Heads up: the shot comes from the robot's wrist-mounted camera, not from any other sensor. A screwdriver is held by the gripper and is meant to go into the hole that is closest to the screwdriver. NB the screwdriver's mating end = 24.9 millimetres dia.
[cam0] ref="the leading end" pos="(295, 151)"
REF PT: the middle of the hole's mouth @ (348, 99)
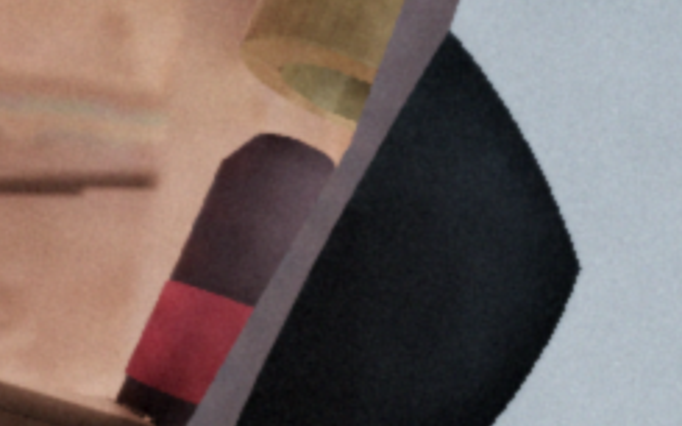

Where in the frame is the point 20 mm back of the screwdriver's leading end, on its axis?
(257, 251)
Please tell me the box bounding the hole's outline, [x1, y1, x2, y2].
[278, 62, 418, 131]
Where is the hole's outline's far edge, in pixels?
(339, 116)
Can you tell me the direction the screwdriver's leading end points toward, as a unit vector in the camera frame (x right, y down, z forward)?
[0.32, -0.92, 0.23]
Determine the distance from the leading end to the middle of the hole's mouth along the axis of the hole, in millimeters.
12.7
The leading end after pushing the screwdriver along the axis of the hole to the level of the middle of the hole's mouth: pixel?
(320, 90)
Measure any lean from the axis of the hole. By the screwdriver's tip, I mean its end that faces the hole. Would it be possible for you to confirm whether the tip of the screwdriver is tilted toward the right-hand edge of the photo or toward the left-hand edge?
It is tilted toward the left-hand edge.
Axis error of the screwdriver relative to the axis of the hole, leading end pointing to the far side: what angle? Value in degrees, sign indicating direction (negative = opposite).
5
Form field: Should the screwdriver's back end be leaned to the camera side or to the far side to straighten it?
The back end should be leaned 5° to the far side.
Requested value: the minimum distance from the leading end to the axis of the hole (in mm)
5.8
